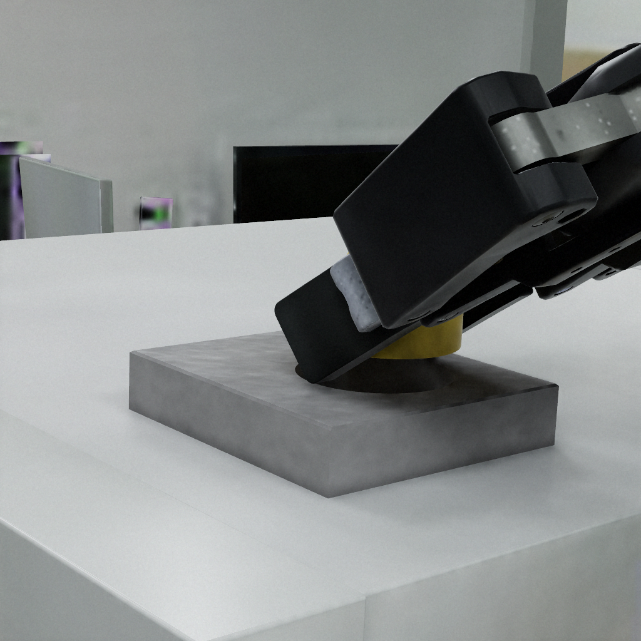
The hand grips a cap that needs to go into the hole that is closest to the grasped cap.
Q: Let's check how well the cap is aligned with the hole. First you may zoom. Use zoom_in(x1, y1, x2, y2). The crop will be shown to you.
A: zoom_in(190, 190, 510, 510)
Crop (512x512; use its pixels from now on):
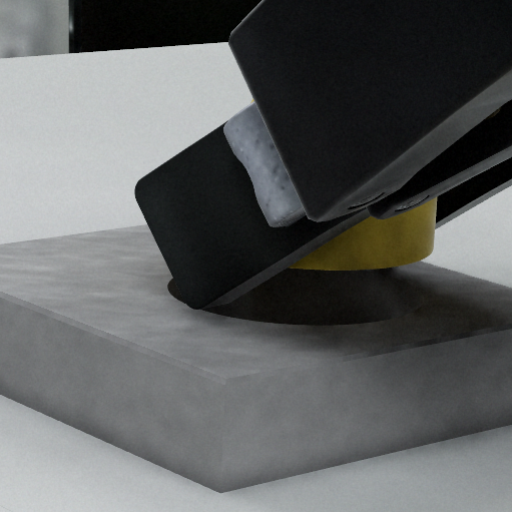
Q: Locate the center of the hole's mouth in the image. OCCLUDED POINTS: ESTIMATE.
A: [295, 291]
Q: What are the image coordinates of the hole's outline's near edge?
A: [293, 324]
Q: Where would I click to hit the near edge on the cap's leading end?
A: [308, 270]
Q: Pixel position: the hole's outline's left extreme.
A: [167, 284]
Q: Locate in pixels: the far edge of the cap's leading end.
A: [310, 217]
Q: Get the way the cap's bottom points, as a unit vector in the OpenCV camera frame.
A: [-0.05, 0.98, 0.20]
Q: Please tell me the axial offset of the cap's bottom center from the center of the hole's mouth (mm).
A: 8.2 mm
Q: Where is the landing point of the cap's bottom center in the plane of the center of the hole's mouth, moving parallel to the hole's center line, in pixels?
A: [306, 293]
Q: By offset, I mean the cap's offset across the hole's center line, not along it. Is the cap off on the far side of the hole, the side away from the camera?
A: No
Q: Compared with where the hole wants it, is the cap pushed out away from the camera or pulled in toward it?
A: Pulled in
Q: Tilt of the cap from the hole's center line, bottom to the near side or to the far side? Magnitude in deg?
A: near side, 1°
